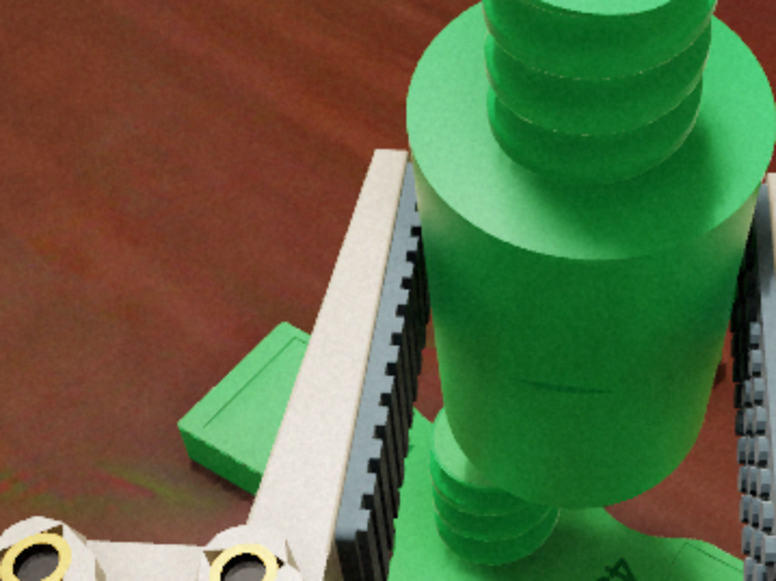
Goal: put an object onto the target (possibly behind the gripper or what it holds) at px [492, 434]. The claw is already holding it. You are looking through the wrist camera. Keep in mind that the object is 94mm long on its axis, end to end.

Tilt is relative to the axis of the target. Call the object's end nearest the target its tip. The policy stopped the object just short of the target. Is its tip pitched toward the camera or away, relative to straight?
Its tip is pitched away from the camera.
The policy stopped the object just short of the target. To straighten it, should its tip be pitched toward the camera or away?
Its tip should be pitched toward the camera.
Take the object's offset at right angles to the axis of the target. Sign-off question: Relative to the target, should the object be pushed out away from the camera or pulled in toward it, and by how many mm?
Out away from the camera, 5.6 mm
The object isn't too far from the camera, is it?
No, it isn't.
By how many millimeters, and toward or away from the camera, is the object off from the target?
5.6 mm toward the camera.
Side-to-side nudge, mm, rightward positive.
-13.8 mm
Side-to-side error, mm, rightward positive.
13.8 mm
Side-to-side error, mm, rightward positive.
13.8 mm
